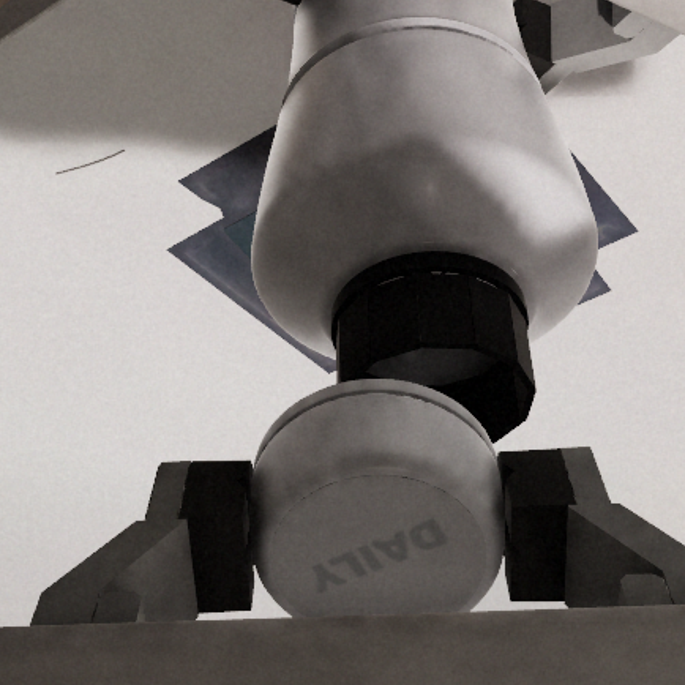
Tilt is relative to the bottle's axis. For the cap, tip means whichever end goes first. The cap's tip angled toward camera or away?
away

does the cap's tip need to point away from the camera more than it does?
no

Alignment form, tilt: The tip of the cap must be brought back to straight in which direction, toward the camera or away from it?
The tip must be brought back 19° toward the camera.

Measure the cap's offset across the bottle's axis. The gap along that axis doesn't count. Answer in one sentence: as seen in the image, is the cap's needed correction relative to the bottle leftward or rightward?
Its needed correction is rightward.

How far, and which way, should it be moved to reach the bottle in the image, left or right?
10.8 mm right
